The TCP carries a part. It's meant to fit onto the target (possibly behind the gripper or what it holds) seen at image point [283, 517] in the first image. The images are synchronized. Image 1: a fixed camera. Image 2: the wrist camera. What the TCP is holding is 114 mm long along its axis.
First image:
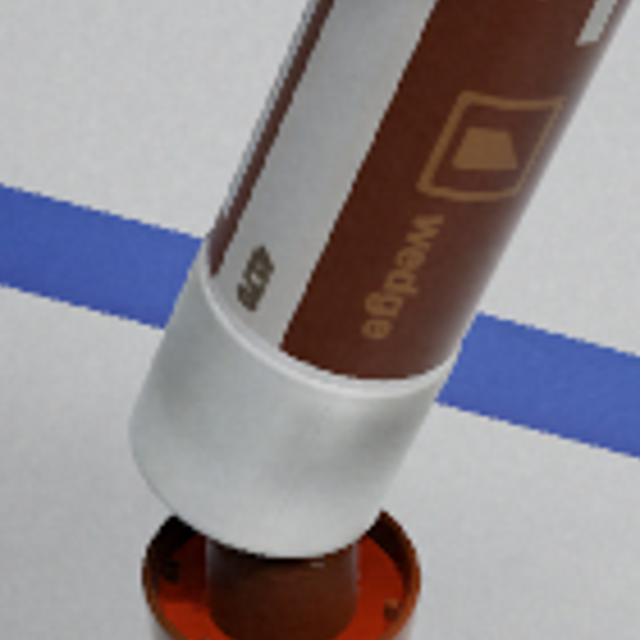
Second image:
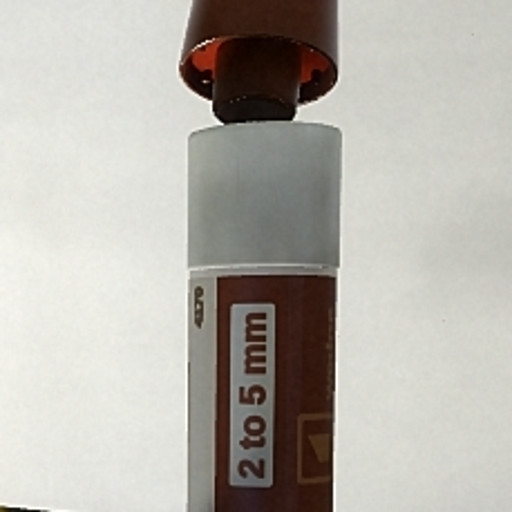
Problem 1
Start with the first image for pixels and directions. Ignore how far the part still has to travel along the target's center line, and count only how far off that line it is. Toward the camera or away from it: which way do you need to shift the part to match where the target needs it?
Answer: Toward

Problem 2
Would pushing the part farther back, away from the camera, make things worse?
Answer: Yes

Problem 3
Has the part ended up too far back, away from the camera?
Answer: Yes

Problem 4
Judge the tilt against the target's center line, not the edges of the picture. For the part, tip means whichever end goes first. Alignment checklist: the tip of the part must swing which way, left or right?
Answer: right

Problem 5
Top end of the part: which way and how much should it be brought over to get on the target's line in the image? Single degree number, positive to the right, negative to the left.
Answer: -17°

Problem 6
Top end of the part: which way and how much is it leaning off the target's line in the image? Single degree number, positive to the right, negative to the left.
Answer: 17°

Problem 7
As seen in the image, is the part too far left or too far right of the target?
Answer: Too far left

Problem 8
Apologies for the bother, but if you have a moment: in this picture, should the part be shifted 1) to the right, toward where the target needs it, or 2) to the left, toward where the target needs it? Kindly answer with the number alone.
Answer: 1

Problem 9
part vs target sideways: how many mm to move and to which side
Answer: 2 mm, right
